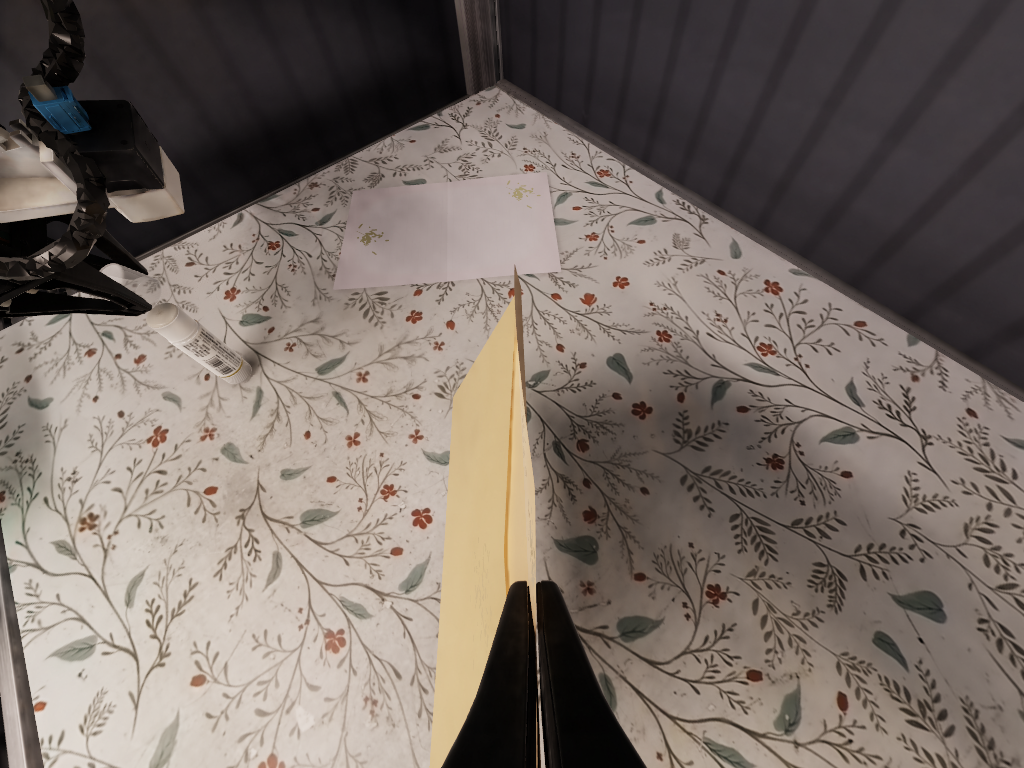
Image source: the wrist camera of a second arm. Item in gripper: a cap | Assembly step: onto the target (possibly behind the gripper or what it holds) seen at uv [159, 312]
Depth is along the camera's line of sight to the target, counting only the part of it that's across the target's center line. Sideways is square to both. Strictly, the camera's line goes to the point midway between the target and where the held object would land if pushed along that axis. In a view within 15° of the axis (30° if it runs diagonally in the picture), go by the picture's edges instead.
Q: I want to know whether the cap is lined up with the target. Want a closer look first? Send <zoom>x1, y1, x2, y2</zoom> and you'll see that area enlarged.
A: <zoom>80, 250, 180, 350</zoom>
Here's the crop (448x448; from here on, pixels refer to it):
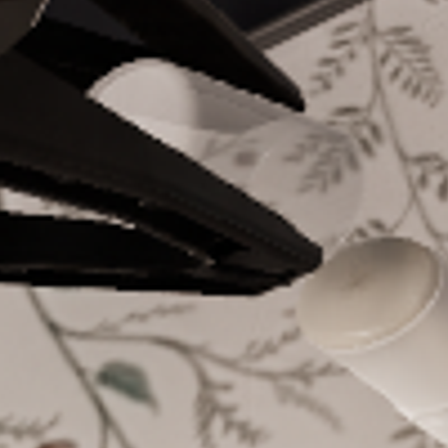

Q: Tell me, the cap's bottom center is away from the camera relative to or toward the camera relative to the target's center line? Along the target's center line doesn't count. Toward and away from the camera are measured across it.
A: Away

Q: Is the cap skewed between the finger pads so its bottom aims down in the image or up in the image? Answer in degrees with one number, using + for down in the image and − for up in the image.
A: 0

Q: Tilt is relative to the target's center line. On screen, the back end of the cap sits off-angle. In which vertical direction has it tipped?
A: Down

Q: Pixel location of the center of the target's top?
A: (354,281)

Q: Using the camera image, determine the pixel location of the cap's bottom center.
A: (304,199)

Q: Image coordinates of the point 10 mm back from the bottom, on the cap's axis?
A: (237,174)

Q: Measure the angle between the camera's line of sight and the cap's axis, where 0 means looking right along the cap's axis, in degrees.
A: 57°

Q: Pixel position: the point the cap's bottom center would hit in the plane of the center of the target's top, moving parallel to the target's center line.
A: (359,242)

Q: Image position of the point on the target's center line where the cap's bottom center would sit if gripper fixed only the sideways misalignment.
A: (297,238)
